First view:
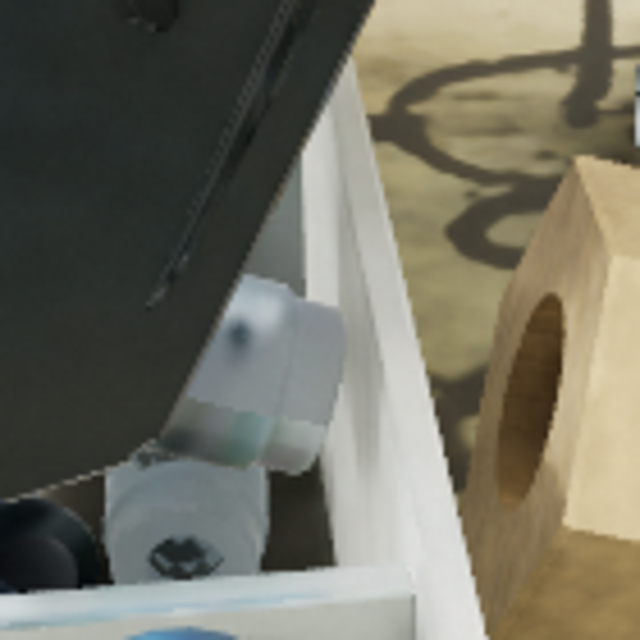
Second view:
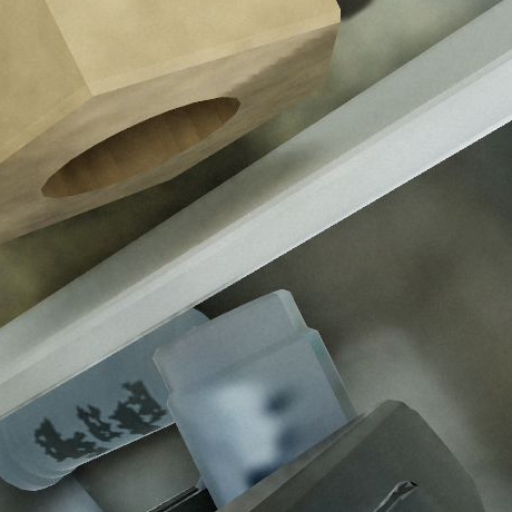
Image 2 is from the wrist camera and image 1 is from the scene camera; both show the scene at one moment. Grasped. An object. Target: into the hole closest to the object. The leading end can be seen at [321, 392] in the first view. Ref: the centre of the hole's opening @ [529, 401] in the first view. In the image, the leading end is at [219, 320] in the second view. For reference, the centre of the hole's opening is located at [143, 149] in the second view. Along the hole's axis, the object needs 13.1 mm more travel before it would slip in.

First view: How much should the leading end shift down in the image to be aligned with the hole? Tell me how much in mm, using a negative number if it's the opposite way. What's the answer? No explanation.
-2.1
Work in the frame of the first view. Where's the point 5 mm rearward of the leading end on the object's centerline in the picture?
[249, 374]
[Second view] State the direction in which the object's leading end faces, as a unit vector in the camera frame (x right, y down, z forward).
[-0.44, -0.90, 0.00]
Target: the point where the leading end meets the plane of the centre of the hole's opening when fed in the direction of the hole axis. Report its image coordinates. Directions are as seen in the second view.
[142, 164]
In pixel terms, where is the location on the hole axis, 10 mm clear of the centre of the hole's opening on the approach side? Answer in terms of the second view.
[206, 278]
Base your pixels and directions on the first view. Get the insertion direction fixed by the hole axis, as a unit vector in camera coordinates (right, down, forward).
[0.93, 0.20, 0.30]
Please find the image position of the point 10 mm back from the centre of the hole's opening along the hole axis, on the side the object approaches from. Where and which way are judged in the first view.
[384, 372]
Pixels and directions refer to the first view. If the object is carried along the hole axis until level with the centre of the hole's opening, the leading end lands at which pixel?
[508, 429]
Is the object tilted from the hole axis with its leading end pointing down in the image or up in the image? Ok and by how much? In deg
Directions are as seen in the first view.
down, 2°
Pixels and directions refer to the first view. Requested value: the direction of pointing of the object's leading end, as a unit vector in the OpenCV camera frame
[0.91, 0.23, 0.35]
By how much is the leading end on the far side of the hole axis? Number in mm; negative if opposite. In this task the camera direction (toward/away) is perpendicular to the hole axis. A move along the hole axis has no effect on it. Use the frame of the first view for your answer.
+4.4
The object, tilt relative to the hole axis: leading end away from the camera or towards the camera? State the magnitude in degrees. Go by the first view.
away, 3°
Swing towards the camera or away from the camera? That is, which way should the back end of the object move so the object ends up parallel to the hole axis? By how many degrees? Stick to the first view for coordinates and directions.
away, 3°
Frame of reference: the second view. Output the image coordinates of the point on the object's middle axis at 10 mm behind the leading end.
[276, 437]
